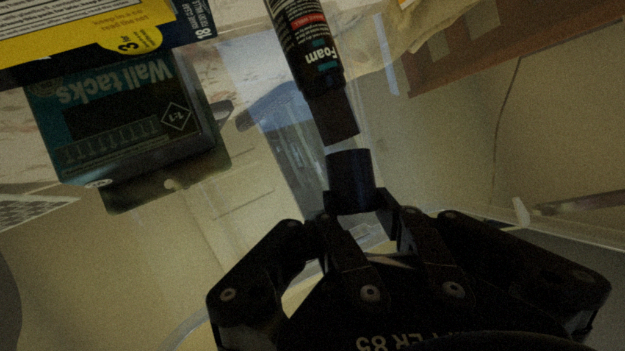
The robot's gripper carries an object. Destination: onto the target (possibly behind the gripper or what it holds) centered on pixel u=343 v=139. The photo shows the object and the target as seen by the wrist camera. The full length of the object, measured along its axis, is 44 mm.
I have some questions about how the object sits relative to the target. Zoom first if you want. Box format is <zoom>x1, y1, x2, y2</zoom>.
<zoom>280, 100, 400, 220</zoom>
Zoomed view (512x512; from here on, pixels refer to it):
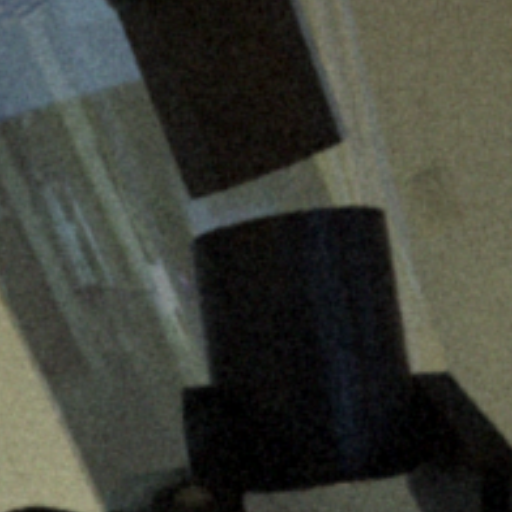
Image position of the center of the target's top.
(269, 168)
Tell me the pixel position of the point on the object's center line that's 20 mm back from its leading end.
(302, 341)
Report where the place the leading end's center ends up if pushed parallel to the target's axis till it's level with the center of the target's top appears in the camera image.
(262, 170)
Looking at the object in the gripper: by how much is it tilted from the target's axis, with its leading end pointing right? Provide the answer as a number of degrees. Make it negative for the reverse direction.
12
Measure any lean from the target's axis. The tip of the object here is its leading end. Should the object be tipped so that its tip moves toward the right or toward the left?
Its tip should move toward the left.
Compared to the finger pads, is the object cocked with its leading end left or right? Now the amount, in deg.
5 deg left
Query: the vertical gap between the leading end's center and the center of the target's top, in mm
11
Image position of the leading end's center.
(285, 229)
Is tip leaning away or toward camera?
away
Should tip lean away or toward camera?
toward
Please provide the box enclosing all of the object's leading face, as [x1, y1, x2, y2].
[187, 205, 385, 250]
